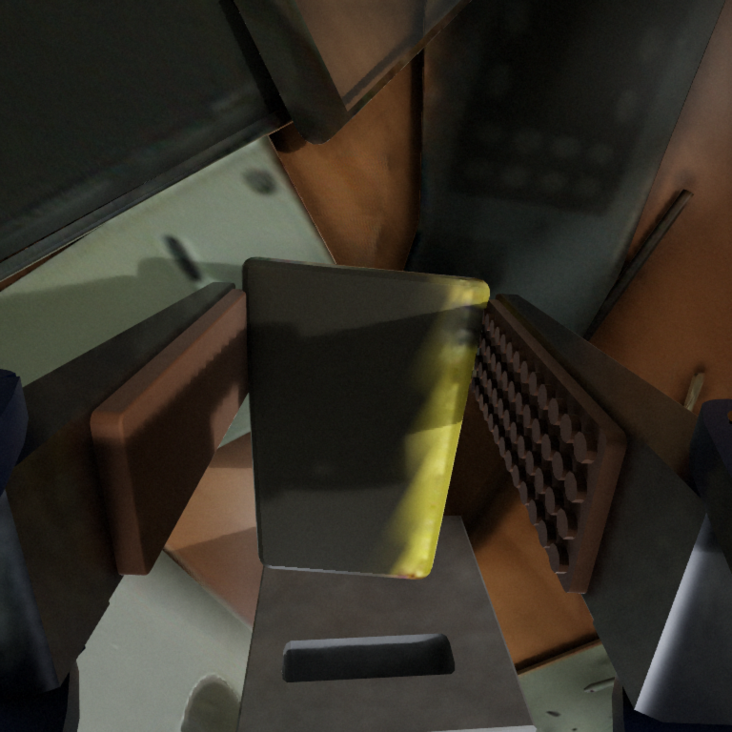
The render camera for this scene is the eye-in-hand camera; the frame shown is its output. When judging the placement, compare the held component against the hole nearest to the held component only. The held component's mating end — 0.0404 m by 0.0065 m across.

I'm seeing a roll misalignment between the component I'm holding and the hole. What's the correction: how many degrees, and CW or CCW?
4.1° CCW
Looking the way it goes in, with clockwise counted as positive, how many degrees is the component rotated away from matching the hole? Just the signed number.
+4.1
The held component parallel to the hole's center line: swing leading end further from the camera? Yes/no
yes
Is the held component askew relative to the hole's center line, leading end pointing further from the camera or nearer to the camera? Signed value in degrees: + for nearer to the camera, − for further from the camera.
9.8
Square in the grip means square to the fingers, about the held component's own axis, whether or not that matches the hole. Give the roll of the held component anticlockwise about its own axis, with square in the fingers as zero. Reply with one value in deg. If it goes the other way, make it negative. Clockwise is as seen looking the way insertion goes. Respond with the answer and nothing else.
0.3
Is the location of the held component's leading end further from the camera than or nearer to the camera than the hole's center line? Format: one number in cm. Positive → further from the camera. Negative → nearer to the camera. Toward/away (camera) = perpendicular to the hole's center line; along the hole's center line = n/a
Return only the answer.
-0.8
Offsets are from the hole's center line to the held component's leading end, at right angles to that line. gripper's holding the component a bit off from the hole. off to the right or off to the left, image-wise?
to the left
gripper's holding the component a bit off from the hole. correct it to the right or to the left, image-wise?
to the right
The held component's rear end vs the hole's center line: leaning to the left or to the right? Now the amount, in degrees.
3.8 deg right
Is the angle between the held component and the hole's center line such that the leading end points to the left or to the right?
left
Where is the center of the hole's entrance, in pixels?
[368, 657]
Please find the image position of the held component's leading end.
[345, 568]
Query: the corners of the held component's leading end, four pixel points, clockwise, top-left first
[265, 554], [425, 565], [428, 583], [259, 572]
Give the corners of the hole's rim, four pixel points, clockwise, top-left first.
[284, 641], [447, 633], [457, 673], [280, 683]
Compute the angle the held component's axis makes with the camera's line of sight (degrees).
54.2
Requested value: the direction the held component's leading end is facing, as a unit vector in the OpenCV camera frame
[-0.08, 0.97, 0.23]
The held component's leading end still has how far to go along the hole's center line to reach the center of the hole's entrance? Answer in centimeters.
3.9 cm
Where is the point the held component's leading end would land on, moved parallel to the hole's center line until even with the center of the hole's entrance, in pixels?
[345, 685]
